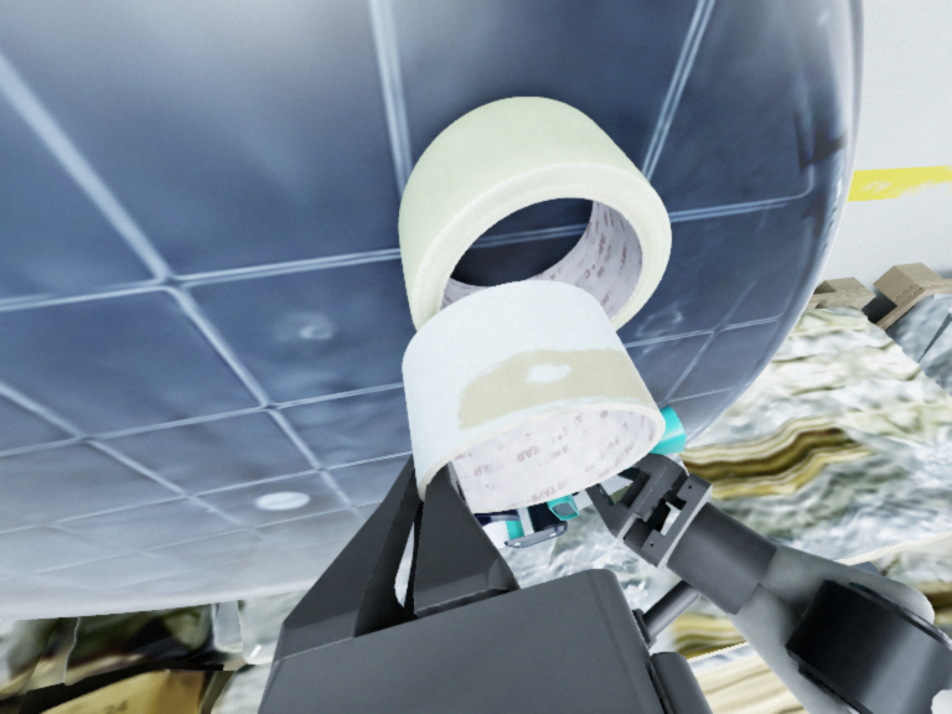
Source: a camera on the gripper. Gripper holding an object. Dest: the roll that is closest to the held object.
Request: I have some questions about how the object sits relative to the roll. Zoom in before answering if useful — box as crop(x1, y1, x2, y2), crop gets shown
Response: crop(290, 60, 790, 560)
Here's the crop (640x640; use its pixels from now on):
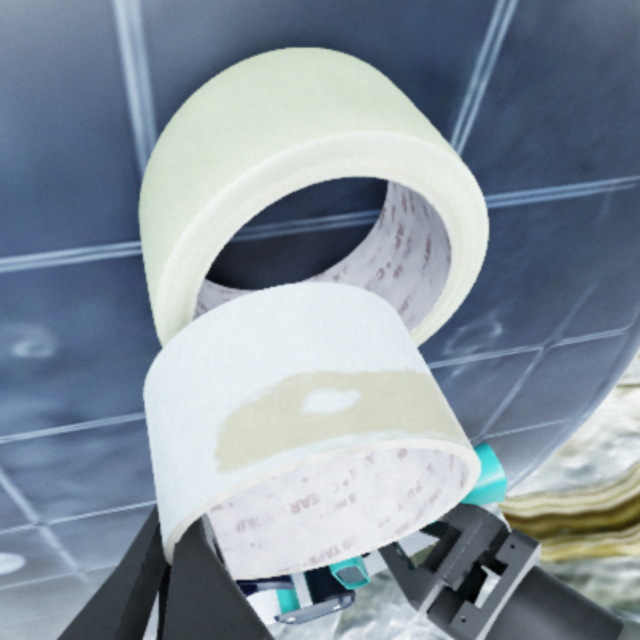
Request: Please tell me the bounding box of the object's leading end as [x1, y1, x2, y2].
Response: [144, 281, 404, 449]
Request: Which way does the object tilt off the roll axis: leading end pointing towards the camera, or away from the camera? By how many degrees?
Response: Towards, 1 deg
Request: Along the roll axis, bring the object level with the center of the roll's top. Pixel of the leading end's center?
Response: [272, 369]
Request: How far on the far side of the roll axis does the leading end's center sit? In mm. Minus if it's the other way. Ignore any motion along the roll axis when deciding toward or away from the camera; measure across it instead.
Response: 22.1
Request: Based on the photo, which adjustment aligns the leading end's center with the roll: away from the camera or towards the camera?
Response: Towards
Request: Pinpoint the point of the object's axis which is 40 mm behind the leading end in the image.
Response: [313, 494]
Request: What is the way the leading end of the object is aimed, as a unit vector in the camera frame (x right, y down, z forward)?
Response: [-0.21, -0.79, 0.58]
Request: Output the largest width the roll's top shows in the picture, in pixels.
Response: 355 px
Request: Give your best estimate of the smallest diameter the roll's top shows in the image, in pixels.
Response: 235 px
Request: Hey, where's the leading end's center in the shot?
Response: [276, 381]
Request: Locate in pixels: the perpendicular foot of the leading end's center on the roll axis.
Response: [329, 314]
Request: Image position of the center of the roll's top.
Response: [323, 302]
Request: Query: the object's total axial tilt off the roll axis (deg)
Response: 1 deg
